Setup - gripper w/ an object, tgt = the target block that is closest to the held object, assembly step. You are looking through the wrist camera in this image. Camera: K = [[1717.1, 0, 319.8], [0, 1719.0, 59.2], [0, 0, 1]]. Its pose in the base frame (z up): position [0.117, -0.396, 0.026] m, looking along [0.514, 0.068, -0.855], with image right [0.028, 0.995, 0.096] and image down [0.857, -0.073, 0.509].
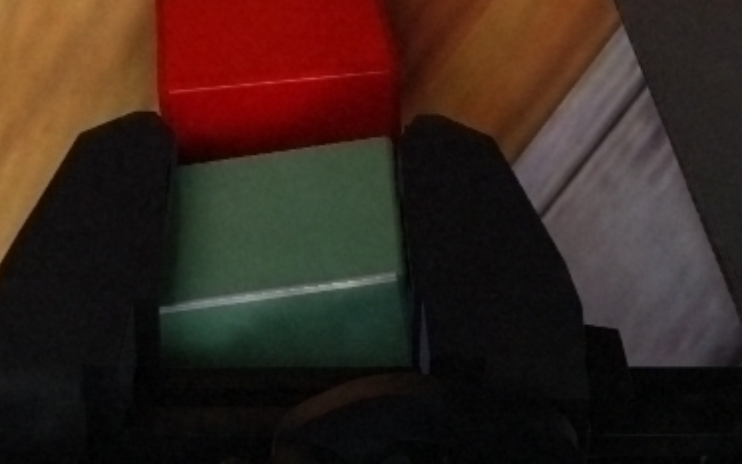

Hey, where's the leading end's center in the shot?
(289, 251)
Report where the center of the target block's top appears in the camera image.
(286, 174)
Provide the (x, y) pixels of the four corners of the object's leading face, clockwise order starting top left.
(147, 168), (390, 133), (423, 329), (195, 361)
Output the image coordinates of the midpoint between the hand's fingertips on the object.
(287, 192)
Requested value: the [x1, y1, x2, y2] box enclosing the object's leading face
[147, 133, 423, 361]
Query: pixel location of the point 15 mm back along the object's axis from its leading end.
(289, 326)
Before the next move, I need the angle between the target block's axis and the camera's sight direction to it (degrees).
34.8
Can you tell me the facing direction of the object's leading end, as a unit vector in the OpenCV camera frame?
[-0.02, -0.48, 0.88]
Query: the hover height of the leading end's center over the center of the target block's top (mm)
10.6
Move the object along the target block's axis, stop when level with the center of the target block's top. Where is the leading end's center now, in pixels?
(282, 201)
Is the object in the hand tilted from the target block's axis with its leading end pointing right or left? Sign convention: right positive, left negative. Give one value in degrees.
+4.3
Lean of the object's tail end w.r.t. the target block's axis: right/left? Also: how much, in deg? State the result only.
4.3° left
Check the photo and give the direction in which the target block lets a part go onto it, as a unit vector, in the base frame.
[0.00, 0.00, -1.00]
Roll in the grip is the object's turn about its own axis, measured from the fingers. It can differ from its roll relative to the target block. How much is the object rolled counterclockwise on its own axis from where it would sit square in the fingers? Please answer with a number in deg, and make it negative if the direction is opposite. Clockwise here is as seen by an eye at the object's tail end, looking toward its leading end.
+9.5
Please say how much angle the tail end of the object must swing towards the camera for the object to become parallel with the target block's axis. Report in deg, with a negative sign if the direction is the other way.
-2.8
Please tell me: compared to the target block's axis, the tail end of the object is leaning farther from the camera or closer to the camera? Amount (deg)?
2.8° closer
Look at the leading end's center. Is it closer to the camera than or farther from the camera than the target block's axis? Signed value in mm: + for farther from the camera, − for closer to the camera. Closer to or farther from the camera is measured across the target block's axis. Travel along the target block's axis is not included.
+4.0
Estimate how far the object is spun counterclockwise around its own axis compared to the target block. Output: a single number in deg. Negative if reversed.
+6.1
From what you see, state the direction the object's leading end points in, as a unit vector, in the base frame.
[0.04, 0.08, -1.00]
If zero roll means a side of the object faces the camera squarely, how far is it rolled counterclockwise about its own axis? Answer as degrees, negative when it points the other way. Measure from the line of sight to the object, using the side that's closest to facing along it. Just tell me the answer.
+9.7
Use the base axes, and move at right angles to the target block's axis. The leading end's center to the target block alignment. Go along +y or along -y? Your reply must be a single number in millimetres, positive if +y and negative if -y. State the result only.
+0.6
